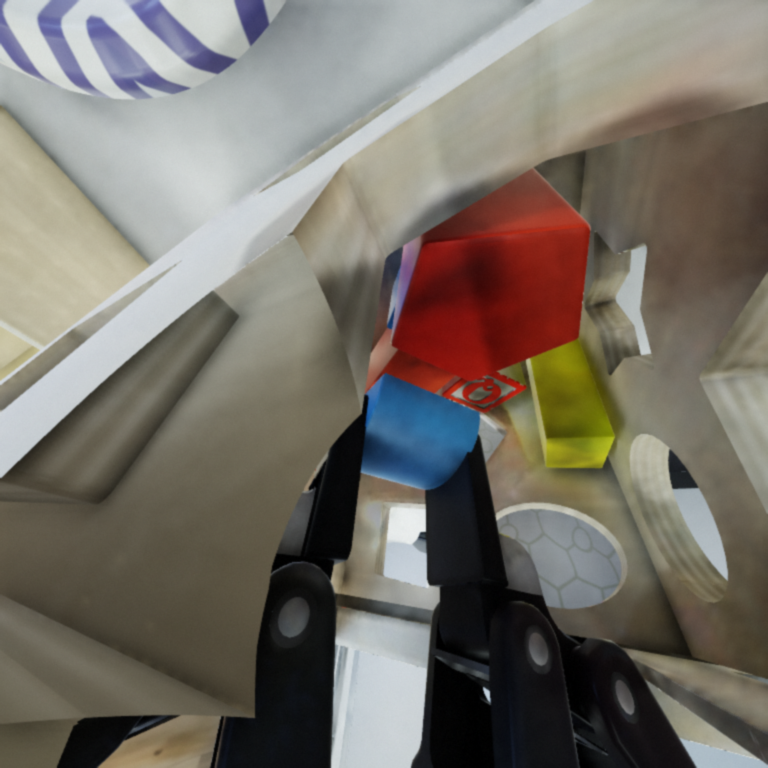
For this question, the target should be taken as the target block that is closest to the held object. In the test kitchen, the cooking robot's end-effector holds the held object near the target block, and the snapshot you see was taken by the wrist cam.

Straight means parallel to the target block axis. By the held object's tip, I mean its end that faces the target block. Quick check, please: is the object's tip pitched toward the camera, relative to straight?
Yes
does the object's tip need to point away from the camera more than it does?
yes
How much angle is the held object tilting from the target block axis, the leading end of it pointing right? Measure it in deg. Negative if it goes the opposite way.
+1
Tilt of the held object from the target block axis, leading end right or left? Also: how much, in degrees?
Right, 1°
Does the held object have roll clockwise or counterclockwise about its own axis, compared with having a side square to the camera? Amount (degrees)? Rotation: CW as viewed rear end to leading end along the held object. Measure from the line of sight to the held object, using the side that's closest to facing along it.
Clockwise, 27°
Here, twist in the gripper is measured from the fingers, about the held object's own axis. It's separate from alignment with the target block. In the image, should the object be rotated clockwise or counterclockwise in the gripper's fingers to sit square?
counterclockwise
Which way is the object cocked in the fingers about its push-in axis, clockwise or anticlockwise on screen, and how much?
clockwise, 4°
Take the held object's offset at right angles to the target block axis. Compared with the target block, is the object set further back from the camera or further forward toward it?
Further forward
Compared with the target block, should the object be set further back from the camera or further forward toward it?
Further back
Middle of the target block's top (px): (400, 392)
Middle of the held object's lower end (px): (396, 421)
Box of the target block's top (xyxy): [351, 341, 464, 426]
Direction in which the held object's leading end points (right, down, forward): [0.13, -0.82, 0.56]
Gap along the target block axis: 36.0 mm
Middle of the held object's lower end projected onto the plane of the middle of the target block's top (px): (403, 344)
